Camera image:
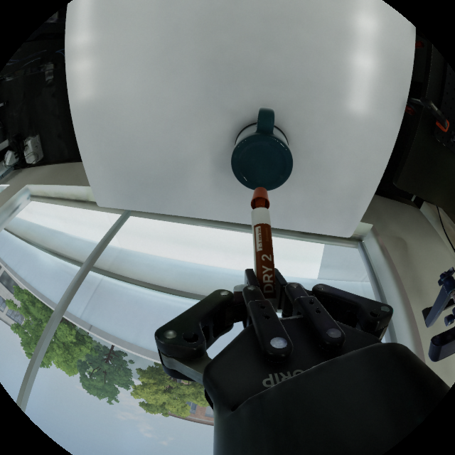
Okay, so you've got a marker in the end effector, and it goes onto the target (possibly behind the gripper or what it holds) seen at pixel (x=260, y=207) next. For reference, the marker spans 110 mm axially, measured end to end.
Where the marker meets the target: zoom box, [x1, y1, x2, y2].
[210, 180, 310, 280]
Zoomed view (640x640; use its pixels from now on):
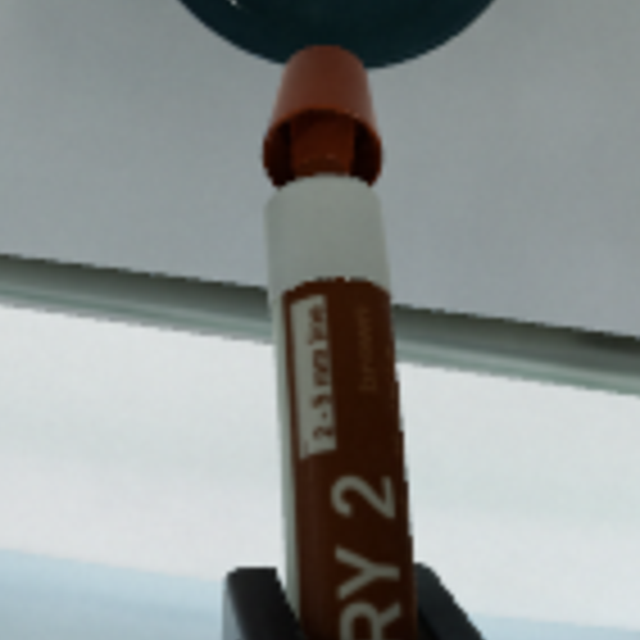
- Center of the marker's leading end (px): [321, 205]
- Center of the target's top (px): [321, 178]
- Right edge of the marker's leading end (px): [381, 201]
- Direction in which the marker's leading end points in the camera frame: [0.00, -0.89, 0.46]
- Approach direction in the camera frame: [0.16, -0.65, 0.74]
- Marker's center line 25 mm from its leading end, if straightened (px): [317, 317]
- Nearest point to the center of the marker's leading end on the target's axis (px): [321, 196]
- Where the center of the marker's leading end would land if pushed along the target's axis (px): [322, 187]
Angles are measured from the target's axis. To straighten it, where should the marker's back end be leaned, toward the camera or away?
It should be leaned toward the camera.
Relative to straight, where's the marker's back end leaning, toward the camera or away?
It's leaning away from the camera.
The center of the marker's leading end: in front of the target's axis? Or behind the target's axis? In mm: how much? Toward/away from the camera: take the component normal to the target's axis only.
2 mm behind
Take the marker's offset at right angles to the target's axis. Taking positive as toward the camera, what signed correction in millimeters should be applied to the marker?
+2 mm
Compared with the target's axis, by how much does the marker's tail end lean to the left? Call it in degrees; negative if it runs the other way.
-7
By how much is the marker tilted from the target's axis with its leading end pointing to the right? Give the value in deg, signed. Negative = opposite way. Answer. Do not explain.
-7
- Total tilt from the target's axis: 23°
